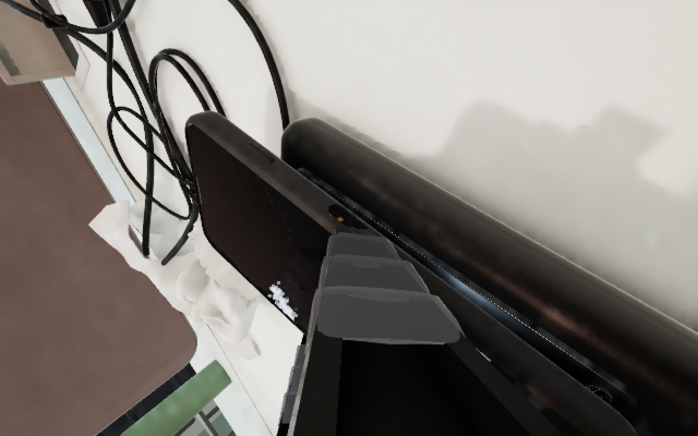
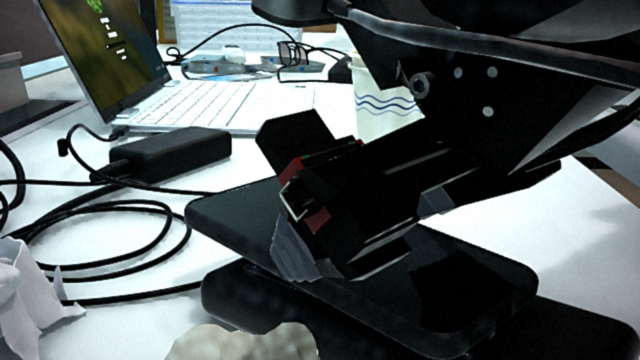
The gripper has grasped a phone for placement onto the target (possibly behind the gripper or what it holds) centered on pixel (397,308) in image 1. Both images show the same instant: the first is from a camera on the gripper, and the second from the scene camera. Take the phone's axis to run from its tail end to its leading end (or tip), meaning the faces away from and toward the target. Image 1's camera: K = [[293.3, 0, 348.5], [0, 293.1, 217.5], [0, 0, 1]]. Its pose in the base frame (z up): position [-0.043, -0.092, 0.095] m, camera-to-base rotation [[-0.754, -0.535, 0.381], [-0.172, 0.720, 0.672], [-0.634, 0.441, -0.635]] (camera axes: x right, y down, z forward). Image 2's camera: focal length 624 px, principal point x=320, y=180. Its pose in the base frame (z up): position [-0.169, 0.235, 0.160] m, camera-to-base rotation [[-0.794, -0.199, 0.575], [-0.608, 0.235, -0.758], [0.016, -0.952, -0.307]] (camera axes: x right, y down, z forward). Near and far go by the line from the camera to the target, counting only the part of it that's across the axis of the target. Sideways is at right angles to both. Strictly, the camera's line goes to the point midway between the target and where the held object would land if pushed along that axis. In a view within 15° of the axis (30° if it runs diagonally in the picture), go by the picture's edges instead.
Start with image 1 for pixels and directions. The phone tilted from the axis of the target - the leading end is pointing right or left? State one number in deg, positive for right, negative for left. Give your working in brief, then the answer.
Leading end at x=347, y=289
10 mm back along its center line: x=331, y=306
If it were straight, that would be at x=330, y=305
The difference has a component of 1.6 px right
At about 2.67 px/mm, that's 1.6 / 2.67 = 0.6 mm
Its tail end leans asin(0.6 / 10) = 3° that way, so its leading end points left
Answer: -3
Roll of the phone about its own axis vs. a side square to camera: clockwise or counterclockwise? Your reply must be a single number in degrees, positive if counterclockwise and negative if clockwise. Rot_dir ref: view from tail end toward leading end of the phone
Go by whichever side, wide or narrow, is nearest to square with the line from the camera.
+9
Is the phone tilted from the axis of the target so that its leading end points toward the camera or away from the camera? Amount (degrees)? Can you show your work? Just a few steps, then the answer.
If it were straight, the phone would be seen about 59° from end-on
It's seen about 60° from end-on
Its tail end leans 60 - 59 = 1° away from the camera, so its leading end points toward the camera
Answer: 1 degree toward
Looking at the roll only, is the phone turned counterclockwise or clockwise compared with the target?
Clockwise
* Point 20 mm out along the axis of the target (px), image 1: x=367, y=345
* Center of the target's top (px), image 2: x=379, y=279
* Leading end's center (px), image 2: x=344, y=255
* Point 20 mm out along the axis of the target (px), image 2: x=381, y=240
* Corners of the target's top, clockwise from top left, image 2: x=238, y=267, x=319, y=228, x=531, y=292, x=470, y=357
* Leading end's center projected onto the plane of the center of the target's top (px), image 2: x=344, y=268
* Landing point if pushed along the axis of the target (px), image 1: x=358, y=279
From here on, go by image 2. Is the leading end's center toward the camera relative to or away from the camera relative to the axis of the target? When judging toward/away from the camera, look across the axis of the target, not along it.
Away
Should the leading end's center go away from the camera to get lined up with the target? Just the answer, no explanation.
No
